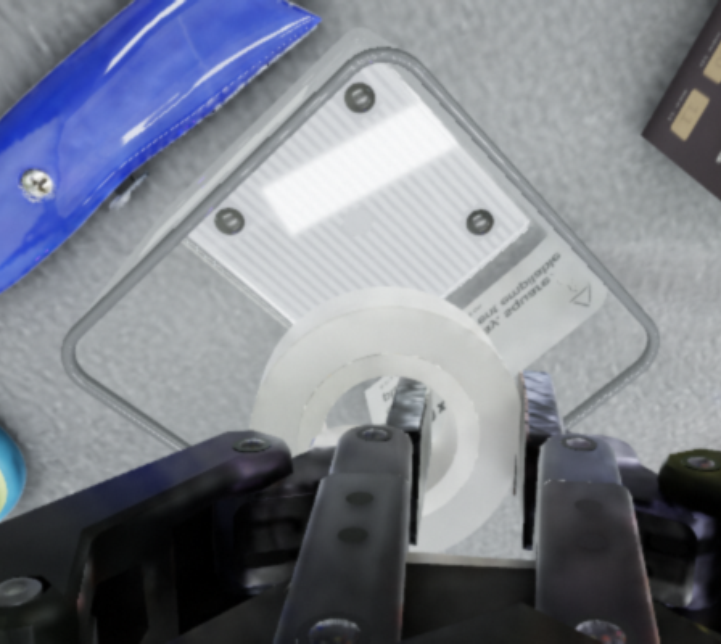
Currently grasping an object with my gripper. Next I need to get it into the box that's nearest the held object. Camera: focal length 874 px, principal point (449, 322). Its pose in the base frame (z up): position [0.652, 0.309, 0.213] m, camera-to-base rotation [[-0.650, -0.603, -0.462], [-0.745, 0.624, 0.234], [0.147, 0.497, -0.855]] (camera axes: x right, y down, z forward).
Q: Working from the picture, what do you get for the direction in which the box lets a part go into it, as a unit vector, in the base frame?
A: [0.00, 0.00, -1.00]

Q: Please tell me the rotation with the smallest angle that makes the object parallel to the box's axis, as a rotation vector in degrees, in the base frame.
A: [-9, -13, 0]

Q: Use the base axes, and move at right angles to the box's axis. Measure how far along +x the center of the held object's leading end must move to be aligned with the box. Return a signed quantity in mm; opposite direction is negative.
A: 7

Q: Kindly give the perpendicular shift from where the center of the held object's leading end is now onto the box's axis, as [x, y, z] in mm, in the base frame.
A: [6.9, -4.8, 0.0]

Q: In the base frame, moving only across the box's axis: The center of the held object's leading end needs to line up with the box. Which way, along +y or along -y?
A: -y

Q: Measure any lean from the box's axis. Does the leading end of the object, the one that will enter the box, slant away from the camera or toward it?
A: away

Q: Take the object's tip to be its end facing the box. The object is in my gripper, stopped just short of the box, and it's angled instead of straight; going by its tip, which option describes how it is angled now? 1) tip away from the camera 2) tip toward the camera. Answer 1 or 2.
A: 1

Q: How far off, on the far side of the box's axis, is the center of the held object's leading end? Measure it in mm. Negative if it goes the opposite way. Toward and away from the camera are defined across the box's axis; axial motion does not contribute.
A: 8

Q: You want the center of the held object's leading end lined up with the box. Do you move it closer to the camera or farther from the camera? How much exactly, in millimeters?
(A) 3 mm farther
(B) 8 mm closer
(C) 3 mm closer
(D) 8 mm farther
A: B

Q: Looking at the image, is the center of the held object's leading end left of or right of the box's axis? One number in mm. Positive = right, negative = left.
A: 0

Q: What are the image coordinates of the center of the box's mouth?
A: (376, 355)

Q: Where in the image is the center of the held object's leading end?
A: (385, 407)

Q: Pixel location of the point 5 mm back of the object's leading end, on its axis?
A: (386, 415)

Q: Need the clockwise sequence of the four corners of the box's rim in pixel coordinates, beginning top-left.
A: (53, 362), (386, 42), (665, 349), (370, 576)

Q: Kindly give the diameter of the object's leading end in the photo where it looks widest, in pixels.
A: 250

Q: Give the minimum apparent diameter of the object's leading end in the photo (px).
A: 234

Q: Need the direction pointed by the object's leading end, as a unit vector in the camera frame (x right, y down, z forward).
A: [-0.11, -0.25, 0.96]

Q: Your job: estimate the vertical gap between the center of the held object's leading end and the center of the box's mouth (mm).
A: 8

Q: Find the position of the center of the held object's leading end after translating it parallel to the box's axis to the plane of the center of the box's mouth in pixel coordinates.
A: (382, 386)
